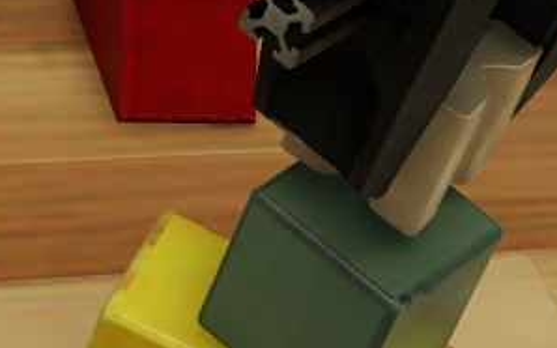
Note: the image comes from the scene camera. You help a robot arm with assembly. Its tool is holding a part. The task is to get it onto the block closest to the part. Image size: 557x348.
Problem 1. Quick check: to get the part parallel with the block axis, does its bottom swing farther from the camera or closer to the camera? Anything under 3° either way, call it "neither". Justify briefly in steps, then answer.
If it were straight, the part would be seen about 50° from end-on
It's seen about 50° from end-on
Its tail end leans 50 - 50 = 0°
=> neither

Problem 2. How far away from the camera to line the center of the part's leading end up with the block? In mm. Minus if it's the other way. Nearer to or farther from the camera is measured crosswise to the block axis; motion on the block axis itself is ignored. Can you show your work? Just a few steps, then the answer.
Bottom at [385, 155], block at [381, 207]
Gap along the axis ≈ 2.5 mm
Pushed straight on, it lands at [380, 167]
Its miss has a component of 36.2 px farther from the camera
Scale that way ≈ 4.29 px/mm
Offset = 36.2 / 4.29 = 8.4 mm
=> -8.4

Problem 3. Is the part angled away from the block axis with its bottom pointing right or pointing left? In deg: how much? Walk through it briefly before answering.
Bottom at [385, 155]
10 mm back along its center line: [406, 108]
If it were straight, that would be at [407, 108]
The difference has a component of 0.6 px left
At about 6.73 px/mm, that's 0.6 / 6.73 = 0.1 mm
Its tail end leans asin(0.1 / 10) = 1° that way, so its bottom points right
=> right, 1°

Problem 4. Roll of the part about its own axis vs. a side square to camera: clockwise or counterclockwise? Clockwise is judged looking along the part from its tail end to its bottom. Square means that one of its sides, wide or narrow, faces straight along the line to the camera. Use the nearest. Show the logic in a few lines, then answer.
Across its bottom, its midline runs from [320, 110] to [451, 201]
Square to the camera, that would run from [310, 122] to [460, 189]
So it's rolled about 16° clockwise
=> clockwise

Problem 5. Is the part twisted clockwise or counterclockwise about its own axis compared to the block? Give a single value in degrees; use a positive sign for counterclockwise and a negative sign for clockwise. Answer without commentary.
5

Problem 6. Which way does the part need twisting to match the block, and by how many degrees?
Clockwise, 5°
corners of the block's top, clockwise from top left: [249, 188], [366, 112], [509, 226], [397, 309]
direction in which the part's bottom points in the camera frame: [-0.33, 0.70, 0.64]
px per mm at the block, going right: 6.7
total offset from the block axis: 8.9 mm
